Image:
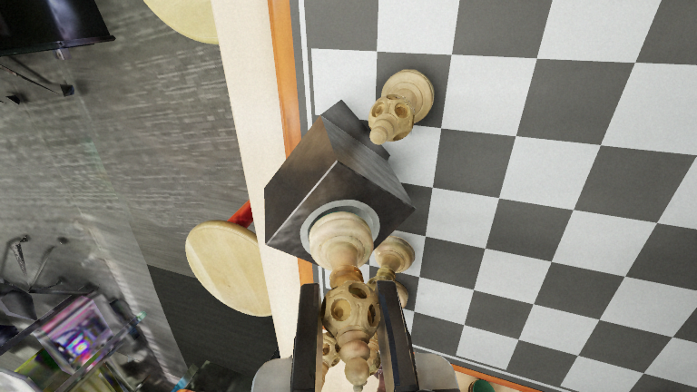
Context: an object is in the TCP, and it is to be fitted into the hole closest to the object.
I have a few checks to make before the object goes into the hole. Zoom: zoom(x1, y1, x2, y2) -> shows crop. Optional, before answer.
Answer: zoom(210, 122, 480, 392)
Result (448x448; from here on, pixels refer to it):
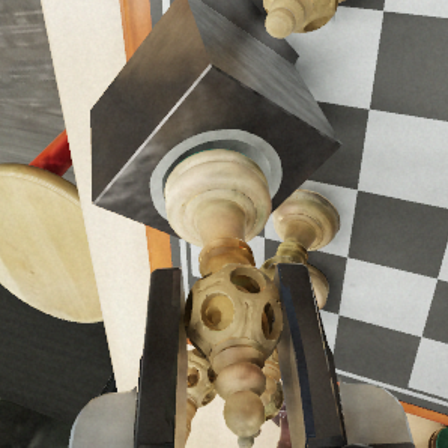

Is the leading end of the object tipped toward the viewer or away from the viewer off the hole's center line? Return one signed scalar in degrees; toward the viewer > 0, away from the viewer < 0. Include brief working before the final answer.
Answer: If it were straight, the object would be seen about 44° from end-on
It's seen about 39° from end-on
Its back end leans 44 - 39 = 5° toward the viewer, so its leading end points away from the viewer
Answer: -5

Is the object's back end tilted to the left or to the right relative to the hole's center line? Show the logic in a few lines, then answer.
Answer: Leading end at (216, 188)
50 mm back along its center line: (232, 341)
If it were straight, that would be at (261, 347)
The difference has a component of 26.1 px to the left
At about 4.78 px/mm, that's 26.1 / 4.78 = 5.5 mm
Its back end leans asin(5.5 / 50) = 6° that way, so its leading end points to the right
Answer: left

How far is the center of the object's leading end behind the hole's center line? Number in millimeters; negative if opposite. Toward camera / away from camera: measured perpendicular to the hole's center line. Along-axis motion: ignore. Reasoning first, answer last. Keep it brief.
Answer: Leading end at (216, 188), hole at (217, 183)
Gap along the axis ≈ 6.2 mm
Pushed straight in, it lands at (212, 173)
Its miss has a component of 10.5 px toward the viewer
Scale that way ≈ 2.47 px/mm
Offset = 10.5 / 2.47 = 4.3 mm
Answer: -4.3

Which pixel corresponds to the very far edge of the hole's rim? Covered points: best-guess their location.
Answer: (227, 220)

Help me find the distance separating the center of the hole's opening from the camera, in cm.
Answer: 16.4 cm

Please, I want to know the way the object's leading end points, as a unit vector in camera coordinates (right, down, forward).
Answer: [-0.09, -0.53, 0.84]
